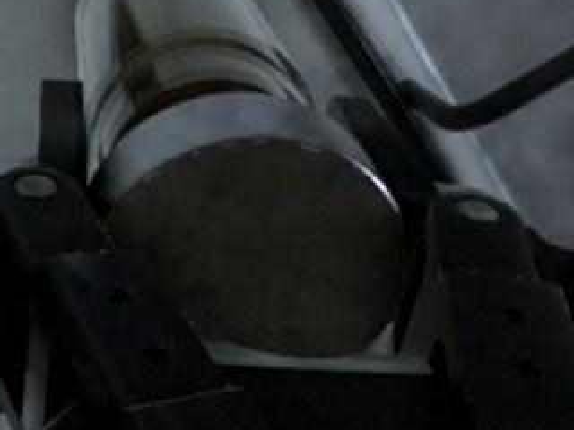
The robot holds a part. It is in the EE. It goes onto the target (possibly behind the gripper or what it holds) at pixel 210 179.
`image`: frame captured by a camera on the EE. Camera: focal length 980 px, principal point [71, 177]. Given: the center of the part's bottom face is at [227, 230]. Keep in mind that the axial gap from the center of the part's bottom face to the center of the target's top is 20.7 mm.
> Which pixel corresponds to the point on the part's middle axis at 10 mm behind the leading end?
[240, 267]
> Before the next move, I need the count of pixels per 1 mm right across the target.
6.0
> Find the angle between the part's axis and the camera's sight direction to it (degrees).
33°
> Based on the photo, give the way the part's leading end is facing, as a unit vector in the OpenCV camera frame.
[-0.03, -0.47, 0.88]
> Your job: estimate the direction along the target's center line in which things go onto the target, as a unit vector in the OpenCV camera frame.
[-0.01, -0.43, 0.90]
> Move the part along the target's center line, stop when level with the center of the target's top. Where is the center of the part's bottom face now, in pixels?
[208, 170]
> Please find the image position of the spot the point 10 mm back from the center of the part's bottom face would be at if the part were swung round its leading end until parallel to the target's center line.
[239, 265]
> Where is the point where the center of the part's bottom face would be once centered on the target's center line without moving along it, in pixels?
[229, 240]
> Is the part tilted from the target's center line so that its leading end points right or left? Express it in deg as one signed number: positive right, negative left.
0
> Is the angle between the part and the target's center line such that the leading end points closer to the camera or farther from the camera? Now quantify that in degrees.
Closer, 3°
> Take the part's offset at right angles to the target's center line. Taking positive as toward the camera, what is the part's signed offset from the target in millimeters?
+1.7 mm
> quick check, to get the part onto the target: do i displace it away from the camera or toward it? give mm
away from the camera, 1.7 mm
